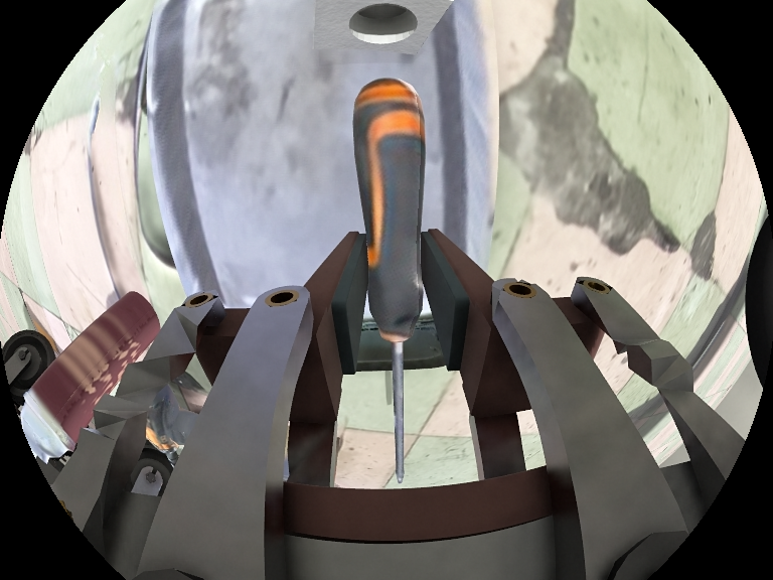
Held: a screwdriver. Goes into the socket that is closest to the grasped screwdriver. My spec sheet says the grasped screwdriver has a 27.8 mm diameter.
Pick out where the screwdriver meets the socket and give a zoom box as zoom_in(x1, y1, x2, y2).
zoom_in(140, 0, 550, 410)
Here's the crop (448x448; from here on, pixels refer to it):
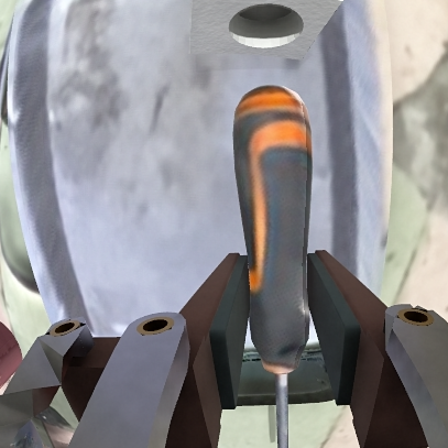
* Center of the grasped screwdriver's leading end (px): [269, 90]
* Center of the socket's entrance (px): [266, 27]
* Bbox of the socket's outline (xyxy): [228, 3, 303, 47]
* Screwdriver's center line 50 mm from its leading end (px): [275, 218]
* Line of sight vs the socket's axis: 46°
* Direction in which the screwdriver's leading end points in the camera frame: [-0.04, -0.95, -0.32]
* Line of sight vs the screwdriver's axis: 64°
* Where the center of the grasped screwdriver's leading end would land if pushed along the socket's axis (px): [265, 28]
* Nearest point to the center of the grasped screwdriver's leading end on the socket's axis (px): [270, 89]
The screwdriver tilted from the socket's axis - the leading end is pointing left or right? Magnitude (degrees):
Right, 1°
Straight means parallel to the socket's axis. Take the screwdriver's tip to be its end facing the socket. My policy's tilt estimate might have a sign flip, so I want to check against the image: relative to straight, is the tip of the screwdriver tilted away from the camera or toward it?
The tip is tilted toward the camera.
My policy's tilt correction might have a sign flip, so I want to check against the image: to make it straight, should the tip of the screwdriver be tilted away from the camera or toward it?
The tip should be tilted away from the camera.
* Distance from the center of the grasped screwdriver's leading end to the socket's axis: 0.7 mm
